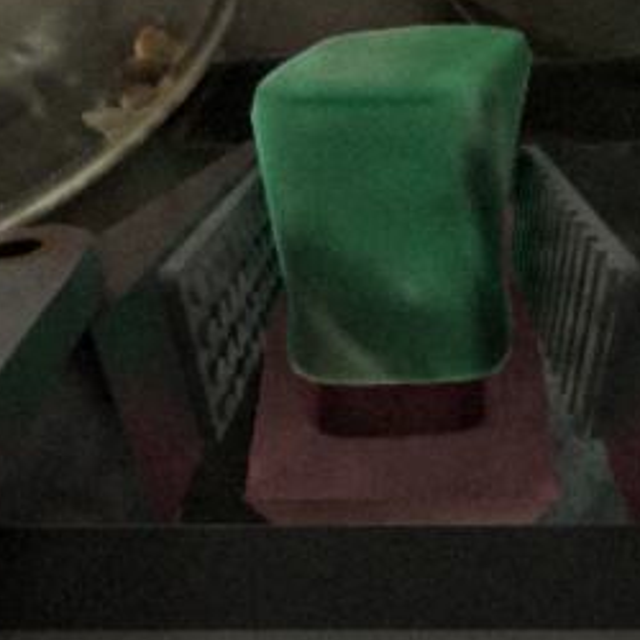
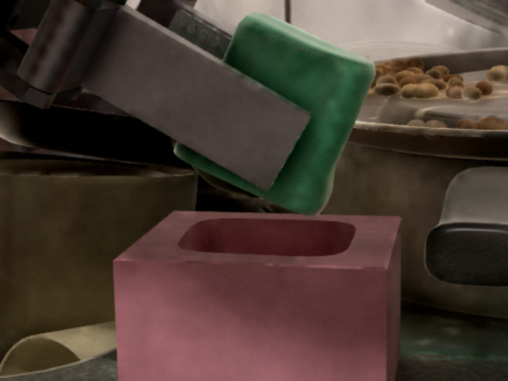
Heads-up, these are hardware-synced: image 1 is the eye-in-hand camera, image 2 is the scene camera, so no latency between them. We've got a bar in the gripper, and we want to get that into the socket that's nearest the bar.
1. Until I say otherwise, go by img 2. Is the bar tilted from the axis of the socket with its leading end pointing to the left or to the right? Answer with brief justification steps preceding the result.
Leading end at [252, 174]
30 mm back along its center line: [290, 79]
If it were straight, that would be at [250, 71]
The difference has a component of 40.6 px to the right
At about 3.49 px/mm, that's 40.6 / 3.49 = 11.6 mm
Its top leans asin(11.6 / 30) = 23° that way, so its leading end points to the left
Answer: left
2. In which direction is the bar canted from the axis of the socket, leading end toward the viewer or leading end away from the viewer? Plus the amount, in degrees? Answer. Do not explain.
5 degrees away
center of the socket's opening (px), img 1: [402, 329]
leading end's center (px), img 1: [403, 301]
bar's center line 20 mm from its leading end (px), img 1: [403, 204]
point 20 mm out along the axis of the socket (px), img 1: [401, 279]
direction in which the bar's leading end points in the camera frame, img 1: [0.00, 0.79, 0.62]
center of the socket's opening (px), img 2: [267, 235]
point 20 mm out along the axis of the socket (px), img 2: [266, 169]
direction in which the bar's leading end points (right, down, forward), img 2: [-0.37, 0.89, 0.26]
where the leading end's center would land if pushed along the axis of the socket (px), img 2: [253, 235]
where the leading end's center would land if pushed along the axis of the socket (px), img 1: [404, 345]
